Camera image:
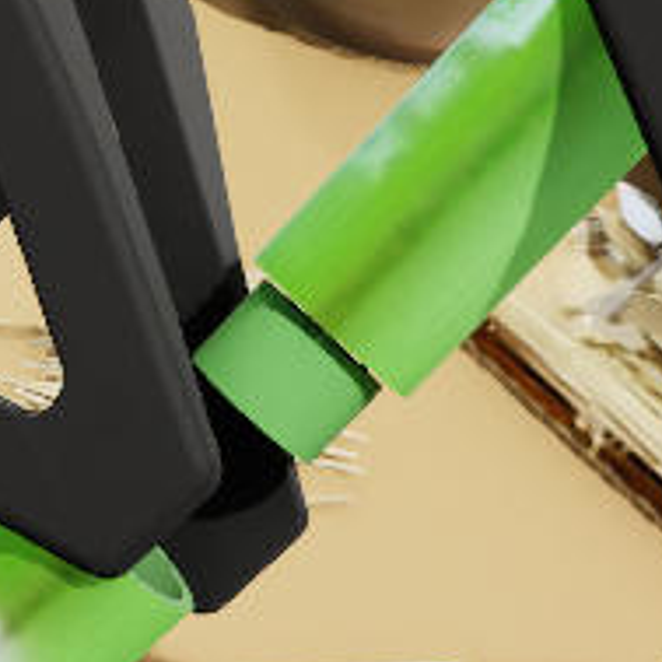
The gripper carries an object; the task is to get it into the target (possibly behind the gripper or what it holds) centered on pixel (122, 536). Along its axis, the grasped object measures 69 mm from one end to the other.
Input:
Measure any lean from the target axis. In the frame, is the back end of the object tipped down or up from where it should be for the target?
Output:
up

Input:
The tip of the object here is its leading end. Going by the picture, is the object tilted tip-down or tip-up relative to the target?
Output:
tip-down

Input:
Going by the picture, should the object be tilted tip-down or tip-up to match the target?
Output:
tip-up
